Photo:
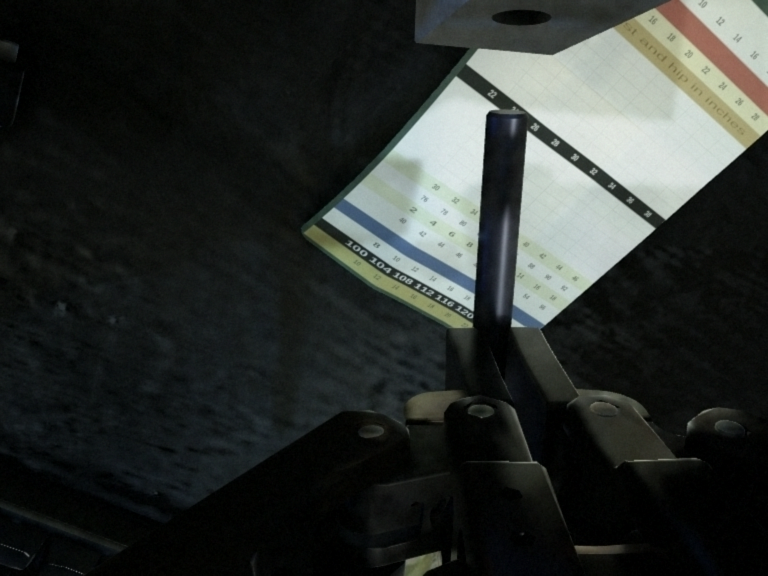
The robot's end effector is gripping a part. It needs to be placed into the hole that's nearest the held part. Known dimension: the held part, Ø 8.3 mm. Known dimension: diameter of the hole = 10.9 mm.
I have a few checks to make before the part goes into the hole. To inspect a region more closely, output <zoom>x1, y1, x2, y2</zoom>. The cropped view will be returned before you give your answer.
<zoom>420, 0, 690, 270</zoom>
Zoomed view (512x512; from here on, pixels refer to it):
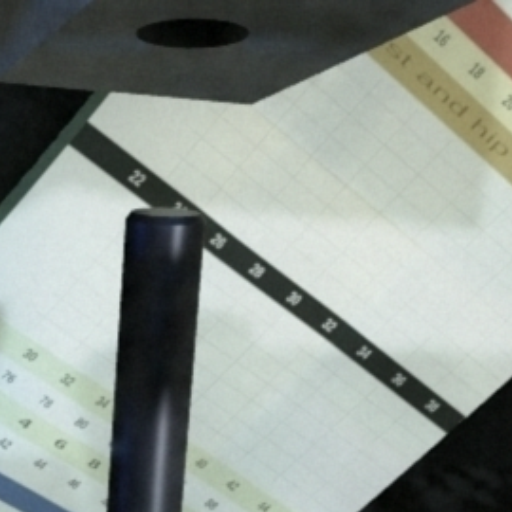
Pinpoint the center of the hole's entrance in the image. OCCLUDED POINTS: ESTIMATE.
(192, 34)
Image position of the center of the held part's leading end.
(165, 211)
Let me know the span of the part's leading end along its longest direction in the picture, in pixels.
81
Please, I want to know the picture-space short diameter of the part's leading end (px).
10
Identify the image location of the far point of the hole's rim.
(191, 48)
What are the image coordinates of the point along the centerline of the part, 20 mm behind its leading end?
(152, 400)
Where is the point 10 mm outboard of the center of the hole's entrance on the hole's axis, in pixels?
(186, 139)
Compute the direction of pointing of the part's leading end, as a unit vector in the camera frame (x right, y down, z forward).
[0.02, -0.94, -0.34]
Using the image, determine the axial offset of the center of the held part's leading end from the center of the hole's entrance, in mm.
15.8
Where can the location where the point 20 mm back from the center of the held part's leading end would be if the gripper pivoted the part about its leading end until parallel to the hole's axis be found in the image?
(156, 405)
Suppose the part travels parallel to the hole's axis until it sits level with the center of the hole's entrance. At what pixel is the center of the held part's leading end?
(173, 55)
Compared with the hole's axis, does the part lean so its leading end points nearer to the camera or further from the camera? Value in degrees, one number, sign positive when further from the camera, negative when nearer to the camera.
-15
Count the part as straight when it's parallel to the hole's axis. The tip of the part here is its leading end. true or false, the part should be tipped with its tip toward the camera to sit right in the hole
false
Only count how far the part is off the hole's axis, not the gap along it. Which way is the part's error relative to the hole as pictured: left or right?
Left
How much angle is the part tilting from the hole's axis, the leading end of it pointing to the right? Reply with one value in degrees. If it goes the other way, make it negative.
1
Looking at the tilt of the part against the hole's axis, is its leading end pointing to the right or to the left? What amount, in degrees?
1° right
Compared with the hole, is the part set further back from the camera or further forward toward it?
Further back
